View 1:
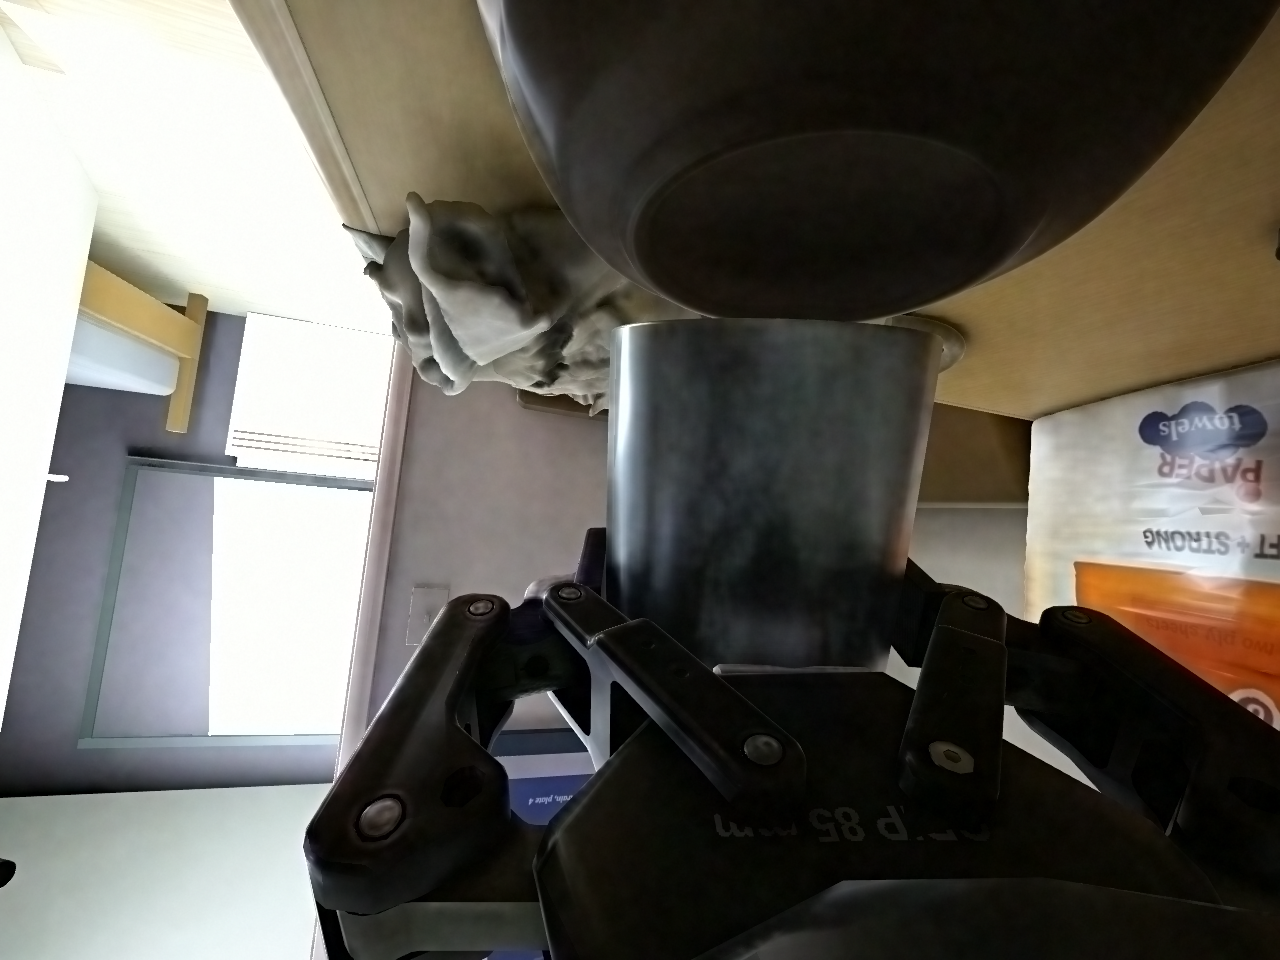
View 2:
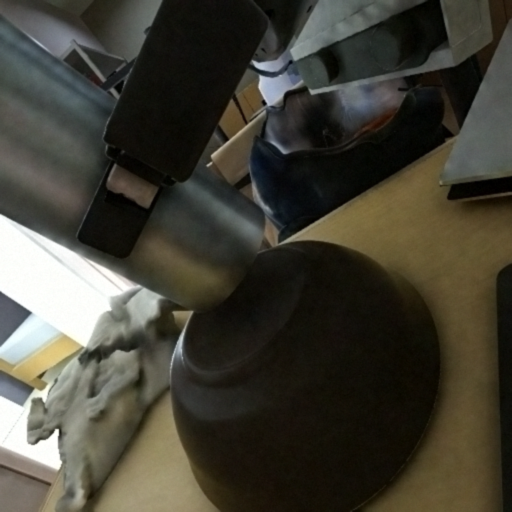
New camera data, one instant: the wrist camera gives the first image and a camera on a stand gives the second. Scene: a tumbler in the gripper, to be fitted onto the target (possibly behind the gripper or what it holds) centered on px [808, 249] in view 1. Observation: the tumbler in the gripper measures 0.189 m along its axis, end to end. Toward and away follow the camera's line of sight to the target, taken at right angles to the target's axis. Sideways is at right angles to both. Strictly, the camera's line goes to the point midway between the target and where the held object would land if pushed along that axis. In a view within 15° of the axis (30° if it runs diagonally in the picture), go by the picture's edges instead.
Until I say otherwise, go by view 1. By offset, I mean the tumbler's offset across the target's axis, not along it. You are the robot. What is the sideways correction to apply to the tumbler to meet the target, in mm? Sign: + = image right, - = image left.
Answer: +9.3 mm

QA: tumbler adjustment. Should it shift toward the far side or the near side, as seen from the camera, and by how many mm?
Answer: Far side, 12.6 mm

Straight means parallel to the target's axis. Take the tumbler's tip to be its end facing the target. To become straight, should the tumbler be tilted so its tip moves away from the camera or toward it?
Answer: It should be tilted so its tip moves away from the camera.
